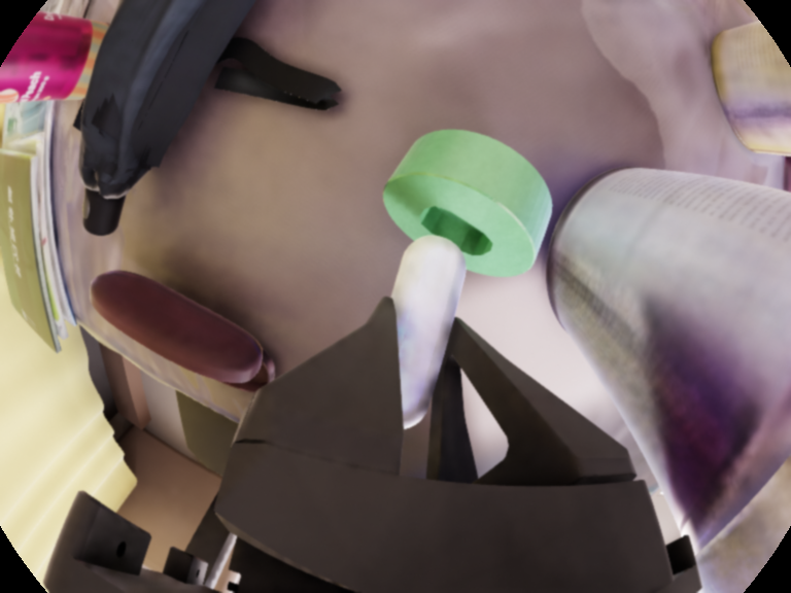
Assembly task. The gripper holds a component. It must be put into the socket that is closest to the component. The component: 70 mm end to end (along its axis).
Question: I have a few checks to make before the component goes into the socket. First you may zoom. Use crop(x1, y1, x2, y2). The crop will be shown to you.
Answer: crop(270, 140, 580, 450)
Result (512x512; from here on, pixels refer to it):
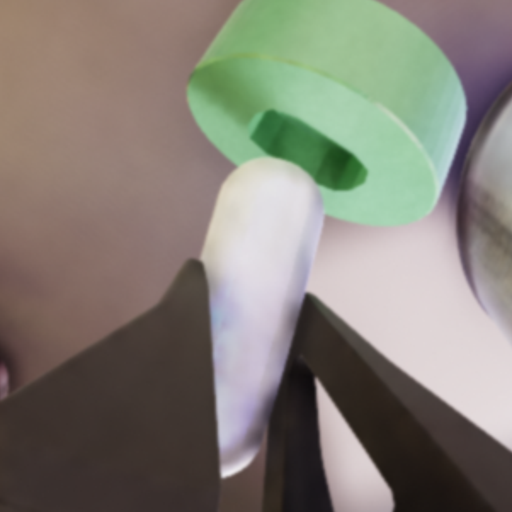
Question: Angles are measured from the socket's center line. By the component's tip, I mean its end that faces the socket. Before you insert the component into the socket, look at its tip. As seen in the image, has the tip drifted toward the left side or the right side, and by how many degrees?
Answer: The left side, 13 degrees
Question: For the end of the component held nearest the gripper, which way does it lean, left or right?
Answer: right
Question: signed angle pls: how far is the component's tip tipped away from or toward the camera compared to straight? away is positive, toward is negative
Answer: -6°
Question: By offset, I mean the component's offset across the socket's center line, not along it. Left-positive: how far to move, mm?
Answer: -3.6 mm
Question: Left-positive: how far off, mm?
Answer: 3.6 mm
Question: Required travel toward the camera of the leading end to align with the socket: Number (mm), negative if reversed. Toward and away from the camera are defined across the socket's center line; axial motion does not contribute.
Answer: +0.7
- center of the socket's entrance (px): [306, 153]
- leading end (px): [282, 163]
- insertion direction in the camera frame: [0.47, -0.86, 0.19]
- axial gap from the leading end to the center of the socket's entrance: 4.8 mm
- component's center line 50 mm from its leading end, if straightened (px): [171, 368]
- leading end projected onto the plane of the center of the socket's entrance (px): [291, 146]
